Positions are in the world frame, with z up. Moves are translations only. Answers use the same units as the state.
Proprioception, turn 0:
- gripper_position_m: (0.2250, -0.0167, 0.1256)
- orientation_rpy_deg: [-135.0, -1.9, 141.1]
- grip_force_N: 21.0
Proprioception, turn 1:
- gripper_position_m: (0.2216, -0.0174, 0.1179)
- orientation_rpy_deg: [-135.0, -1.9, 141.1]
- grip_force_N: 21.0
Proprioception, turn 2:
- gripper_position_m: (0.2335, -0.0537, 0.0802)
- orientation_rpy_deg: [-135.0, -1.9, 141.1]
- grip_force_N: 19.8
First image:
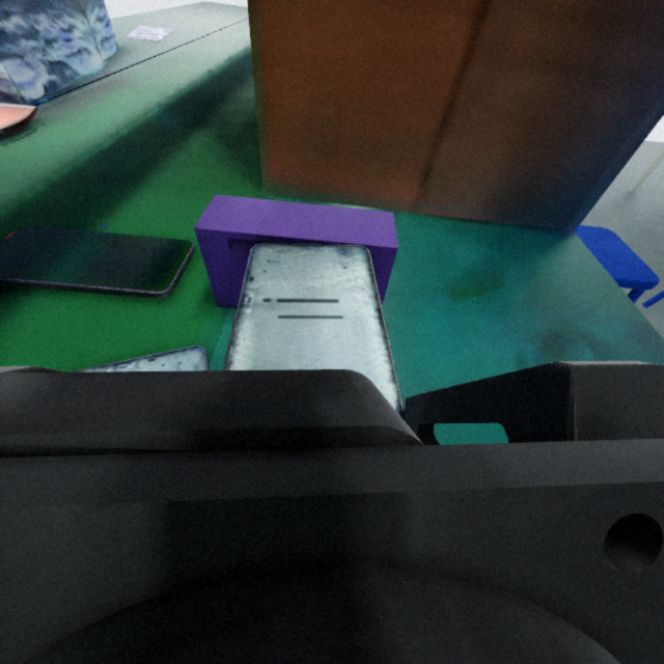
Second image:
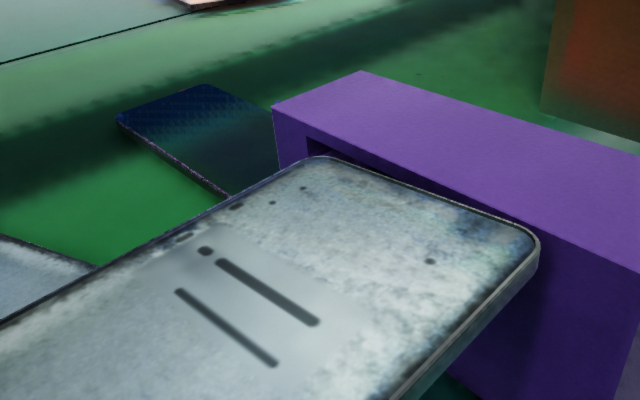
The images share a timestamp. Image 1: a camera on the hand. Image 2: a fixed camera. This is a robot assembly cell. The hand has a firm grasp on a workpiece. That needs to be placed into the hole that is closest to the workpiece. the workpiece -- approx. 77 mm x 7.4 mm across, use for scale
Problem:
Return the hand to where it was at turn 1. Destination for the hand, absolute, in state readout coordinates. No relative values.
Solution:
(0.2216, -0.0174, 0.1179)
